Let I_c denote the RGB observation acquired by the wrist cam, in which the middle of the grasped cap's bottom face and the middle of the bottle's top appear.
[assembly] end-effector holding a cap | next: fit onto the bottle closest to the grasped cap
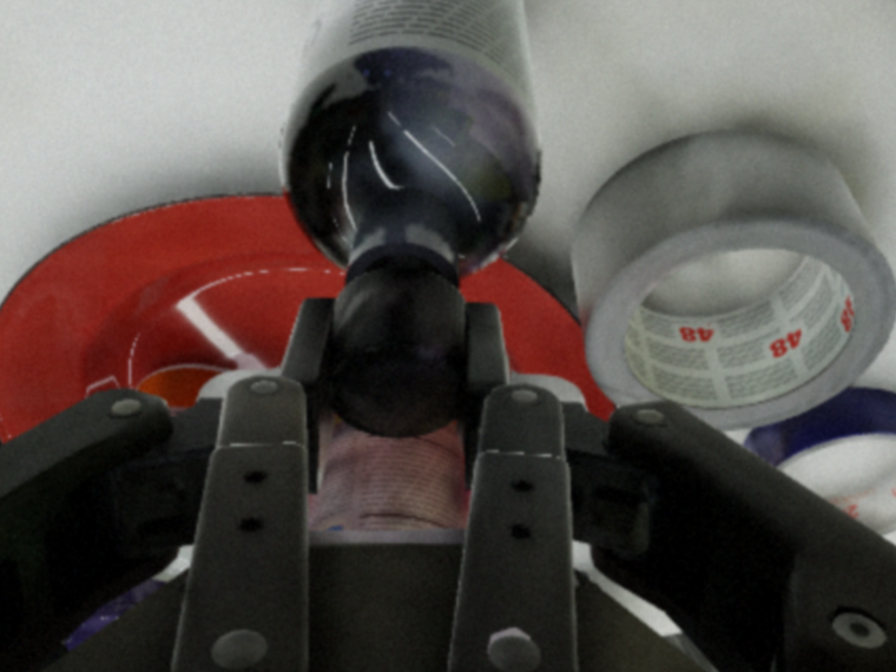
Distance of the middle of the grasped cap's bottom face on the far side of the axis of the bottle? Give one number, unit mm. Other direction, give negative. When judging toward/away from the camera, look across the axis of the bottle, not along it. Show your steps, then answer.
Leading end at [401, 317], bottle at [402, 286]
Gap along the axis ≈ 2.1 mm
Pushed straight on, it lands at [401, 309]
Its miss has a component of 23.3 px farther from the camera
Scale that way ≈ 3.73 px/mm
Offset = 23.3 / 3.73 = 6.2 mm
=> 6.2
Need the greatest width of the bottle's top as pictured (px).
115
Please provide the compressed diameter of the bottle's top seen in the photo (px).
84
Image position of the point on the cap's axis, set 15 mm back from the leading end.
[399, 372]
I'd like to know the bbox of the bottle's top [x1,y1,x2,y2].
[345, 242, 459, 327]
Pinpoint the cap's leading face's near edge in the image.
[405, 264]
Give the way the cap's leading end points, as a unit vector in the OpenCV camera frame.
[-0.03, -0.66, 0.75]
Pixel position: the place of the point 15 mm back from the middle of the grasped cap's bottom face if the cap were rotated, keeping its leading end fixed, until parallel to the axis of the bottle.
[397, 373]
